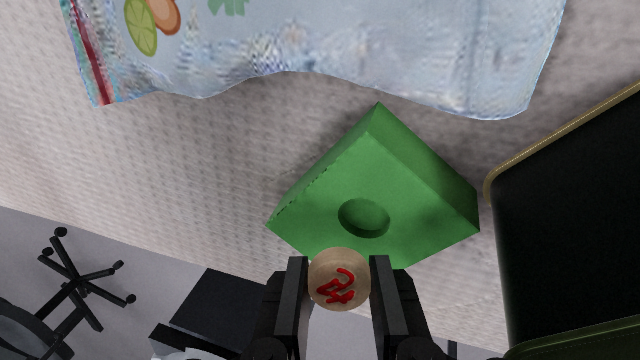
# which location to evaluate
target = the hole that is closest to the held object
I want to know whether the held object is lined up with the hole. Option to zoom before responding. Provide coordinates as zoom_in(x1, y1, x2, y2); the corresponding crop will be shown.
zoom_in(270, 140, 440, 310)
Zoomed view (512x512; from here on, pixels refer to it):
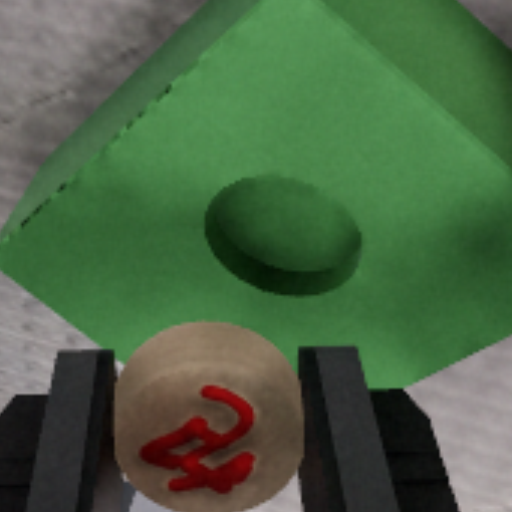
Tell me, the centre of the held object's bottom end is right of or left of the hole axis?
Left
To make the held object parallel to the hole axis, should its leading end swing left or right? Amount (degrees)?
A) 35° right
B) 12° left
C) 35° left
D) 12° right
D
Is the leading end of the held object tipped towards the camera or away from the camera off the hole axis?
Away
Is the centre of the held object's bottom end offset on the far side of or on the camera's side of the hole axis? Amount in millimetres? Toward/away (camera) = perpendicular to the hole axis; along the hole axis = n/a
Camera's side, 5.3 mm
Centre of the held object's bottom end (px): (207, 394)
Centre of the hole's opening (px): (281, 238)
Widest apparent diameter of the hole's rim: 162 px
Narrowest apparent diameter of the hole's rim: 115 px
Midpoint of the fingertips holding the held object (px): (210, 443)
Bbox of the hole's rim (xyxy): [204, 175, 362, 296]
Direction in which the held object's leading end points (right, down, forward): [0.04, -0.38, 0.93]
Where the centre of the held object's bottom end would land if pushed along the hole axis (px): (268, 208)
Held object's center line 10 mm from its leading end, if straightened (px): (186, 458)
